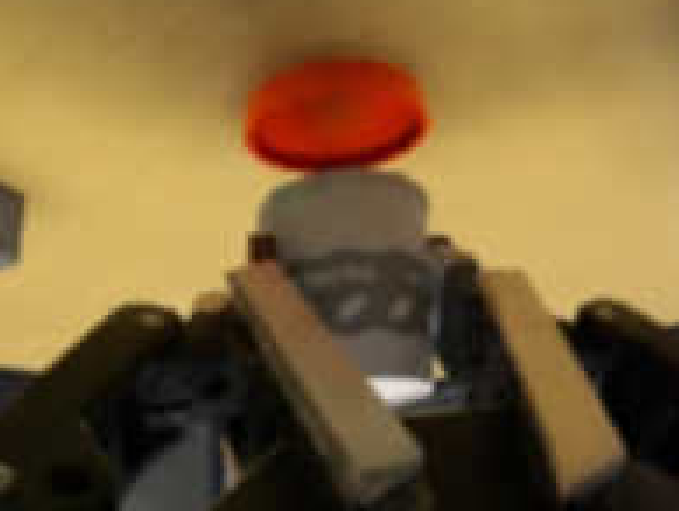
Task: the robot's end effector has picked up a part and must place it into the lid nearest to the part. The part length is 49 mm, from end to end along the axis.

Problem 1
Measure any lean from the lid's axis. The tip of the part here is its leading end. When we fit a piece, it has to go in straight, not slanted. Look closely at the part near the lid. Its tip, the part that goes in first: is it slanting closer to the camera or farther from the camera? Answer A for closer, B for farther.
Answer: B
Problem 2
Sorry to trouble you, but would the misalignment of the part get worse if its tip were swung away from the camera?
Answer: Yes
